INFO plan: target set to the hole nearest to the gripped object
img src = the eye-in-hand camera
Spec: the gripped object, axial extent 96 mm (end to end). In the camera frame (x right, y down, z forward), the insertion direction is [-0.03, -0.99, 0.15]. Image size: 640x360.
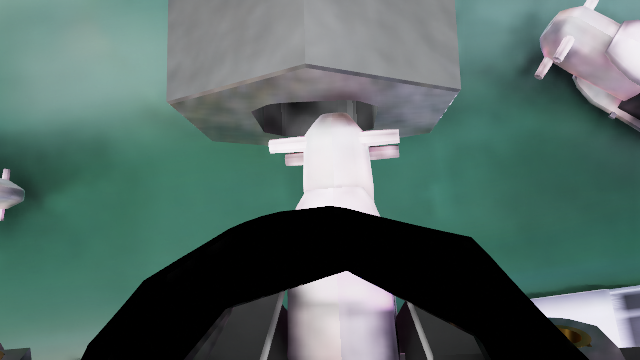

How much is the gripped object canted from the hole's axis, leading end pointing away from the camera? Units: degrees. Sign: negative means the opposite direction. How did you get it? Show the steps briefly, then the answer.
Leading end at [336, 120]
50 mm back along its center line: [347, 324]
If it were straight, that would be at [343, 324]
The difference has a component of 0.1 px nearer to the camera
At about 0.58 px/mm, that's 0.1 / 0.58 = 0.2 mm
Its tail end leans asin(0.2 / 50) = 0° that way
Answer: 0
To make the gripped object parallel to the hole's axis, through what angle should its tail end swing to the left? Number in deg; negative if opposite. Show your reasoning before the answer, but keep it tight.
Leading end at [336, 120]
50 mm back along its center line: [347, 324]
If it were straight, that would be at [343, 324]
The difference has a component of 4.5 px to the right
At about 4.2 px/mm, that's 4.5 / 4.2 = 1.1 mm
Its tail end leans asin(1.1 / 50) = 1° that way, so its leading end points to the left
Answer: 1
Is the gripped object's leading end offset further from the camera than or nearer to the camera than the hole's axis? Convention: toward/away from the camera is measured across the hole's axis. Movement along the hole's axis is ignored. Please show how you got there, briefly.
Leading end at [336, 120], hole at [316, 120]
Gap along the axis ≈ 2.1 mm
Pushed straight in, it lands at [335, 112]
Its miss has a component of 7.6 px nearer to the camera
Scale that way ≈ 1.05 px/mm
Offset = 7.6 / 1.05 = 7.2 mm
Answer: Nearer
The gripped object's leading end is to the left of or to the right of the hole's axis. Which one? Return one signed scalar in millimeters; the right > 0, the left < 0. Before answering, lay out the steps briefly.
Leading end at [336, 120], hole at [316, 120]
Gap along the axis ≈ 2.1 mm
Pushed straight in, it lands at [335, 112]
Its miss has a component of 19.6 px to the right
Scale that way ≈ 3.83 px/mm
Offset = 19.6 / 3.83 = 5.1 mm
Answer: 5.1
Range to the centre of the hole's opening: 13.6 cm
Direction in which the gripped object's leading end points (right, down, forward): [-0.05, -0.99, 0.15]
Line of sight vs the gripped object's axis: 74°
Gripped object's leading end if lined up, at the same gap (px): [316, 128]
